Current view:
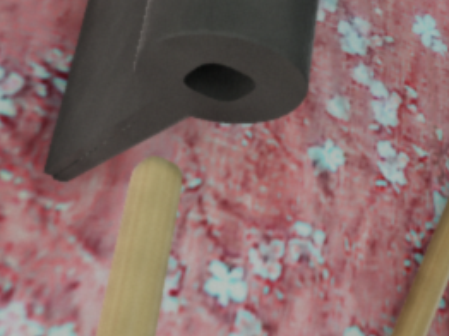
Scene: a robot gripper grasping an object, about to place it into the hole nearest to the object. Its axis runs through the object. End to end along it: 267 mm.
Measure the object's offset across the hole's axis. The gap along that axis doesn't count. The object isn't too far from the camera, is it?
No, it isn't.

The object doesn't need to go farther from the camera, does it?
Yes, it does.

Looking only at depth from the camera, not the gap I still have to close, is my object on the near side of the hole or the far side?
It's on the near side.

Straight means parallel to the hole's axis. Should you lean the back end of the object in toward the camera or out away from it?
away

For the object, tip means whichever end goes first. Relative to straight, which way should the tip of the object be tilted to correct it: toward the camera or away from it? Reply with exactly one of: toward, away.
toward

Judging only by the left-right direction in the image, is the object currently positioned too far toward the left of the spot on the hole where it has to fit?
Yes

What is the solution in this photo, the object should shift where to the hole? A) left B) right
B

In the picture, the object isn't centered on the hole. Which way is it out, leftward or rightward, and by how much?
Leftward, 6.6 mm
